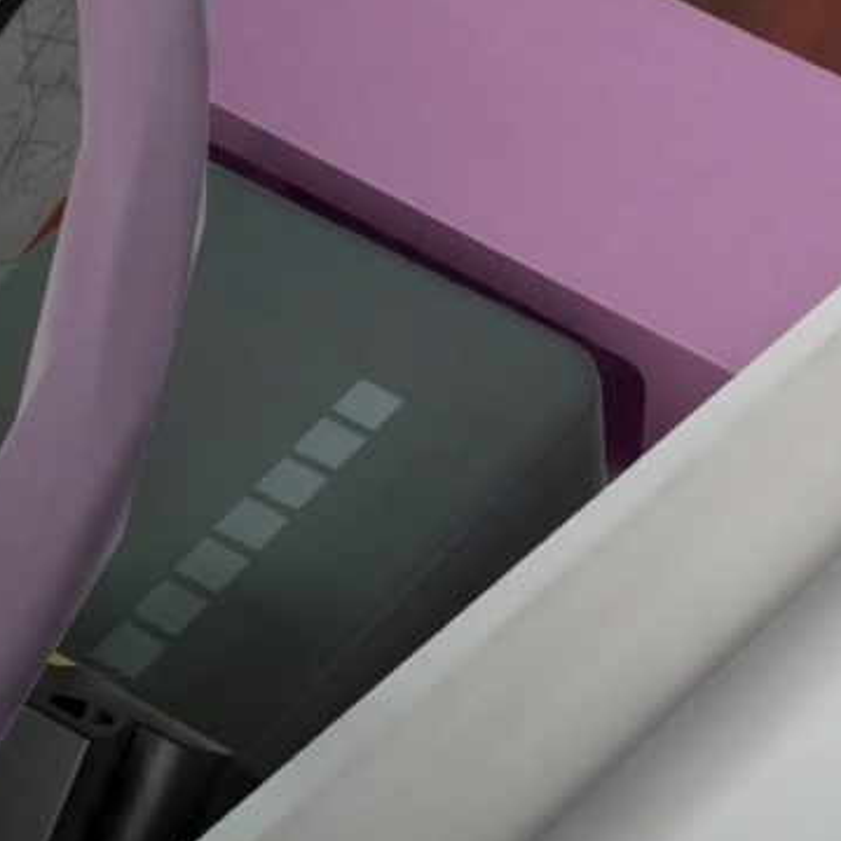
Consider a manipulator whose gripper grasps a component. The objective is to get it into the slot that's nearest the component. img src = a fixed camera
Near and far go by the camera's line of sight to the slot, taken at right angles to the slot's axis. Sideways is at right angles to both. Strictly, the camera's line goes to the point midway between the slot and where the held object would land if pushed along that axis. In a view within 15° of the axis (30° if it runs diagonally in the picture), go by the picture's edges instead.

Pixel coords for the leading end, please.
[396, 307]

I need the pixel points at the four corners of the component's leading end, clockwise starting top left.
[185, 140], [602, 345], [610, 477], [205, 272]

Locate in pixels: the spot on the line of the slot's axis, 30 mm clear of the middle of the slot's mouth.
[239, 451]

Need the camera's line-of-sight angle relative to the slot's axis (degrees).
53

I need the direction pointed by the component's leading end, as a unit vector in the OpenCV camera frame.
[0.55, -0.57, 0.61]

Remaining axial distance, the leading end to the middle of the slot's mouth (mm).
2 mm

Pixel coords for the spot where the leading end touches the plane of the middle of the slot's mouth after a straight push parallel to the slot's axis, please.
[404, 300]

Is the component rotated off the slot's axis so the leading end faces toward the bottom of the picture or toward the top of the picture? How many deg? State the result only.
5 degrees up

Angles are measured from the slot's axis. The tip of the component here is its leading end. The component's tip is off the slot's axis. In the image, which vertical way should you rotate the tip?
Down

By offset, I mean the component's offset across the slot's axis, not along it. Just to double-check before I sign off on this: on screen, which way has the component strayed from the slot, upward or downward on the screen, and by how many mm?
Upward, 2 mm

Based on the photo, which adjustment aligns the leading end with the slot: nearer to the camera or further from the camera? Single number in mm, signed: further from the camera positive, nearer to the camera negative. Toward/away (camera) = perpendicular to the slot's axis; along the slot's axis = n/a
3

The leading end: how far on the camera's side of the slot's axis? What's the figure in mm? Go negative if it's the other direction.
3

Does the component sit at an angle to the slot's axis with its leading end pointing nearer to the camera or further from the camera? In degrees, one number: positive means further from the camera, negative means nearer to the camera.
-5

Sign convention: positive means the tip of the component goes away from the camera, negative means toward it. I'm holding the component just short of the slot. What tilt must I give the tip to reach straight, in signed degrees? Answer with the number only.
5
